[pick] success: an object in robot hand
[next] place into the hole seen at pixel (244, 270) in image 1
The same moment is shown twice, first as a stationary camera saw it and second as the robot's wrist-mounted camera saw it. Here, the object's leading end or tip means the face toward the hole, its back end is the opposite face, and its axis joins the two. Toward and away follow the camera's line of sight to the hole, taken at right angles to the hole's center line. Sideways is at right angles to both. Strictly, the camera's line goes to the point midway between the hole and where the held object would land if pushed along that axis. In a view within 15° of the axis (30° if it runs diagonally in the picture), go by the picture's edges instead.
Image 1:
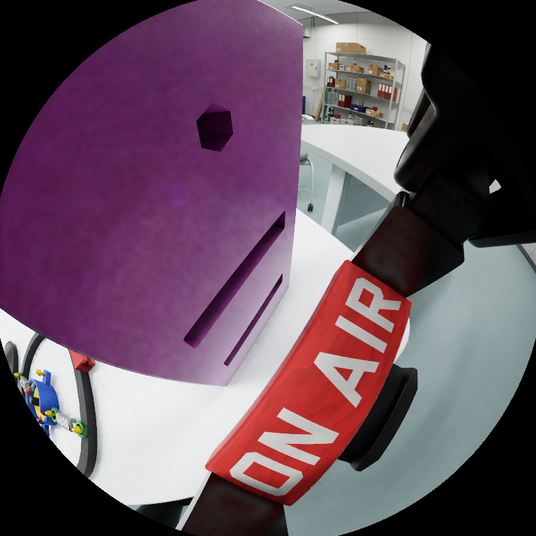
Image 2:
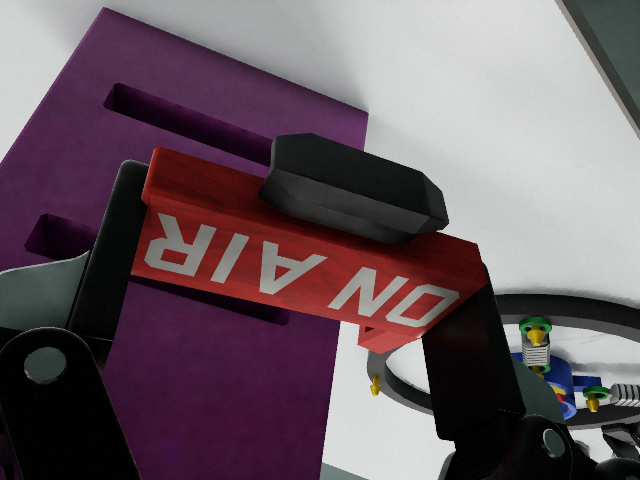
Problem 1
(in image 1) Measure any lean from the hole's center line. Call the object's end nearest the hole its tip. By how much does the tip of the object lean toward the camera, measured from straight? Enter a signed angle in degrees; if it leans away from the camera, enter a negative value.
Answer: 7°
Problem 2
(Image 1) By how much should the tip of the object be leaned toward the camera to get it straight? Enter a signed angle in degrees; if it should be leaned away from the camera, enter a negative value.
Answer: -7°
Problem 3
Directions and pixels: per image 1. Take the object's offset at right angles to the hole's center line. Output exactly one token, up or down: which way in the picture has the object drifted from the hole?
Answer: down
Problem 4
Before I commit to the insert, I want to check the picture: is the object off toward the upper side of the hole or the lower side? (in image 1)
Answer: It's off toward the lower side in the picture.
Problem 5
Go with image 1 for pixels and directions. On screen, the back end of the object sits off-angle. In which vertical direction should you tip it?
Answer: Up
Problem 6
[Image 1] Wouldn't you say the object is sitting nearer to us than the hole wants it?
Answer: Yes
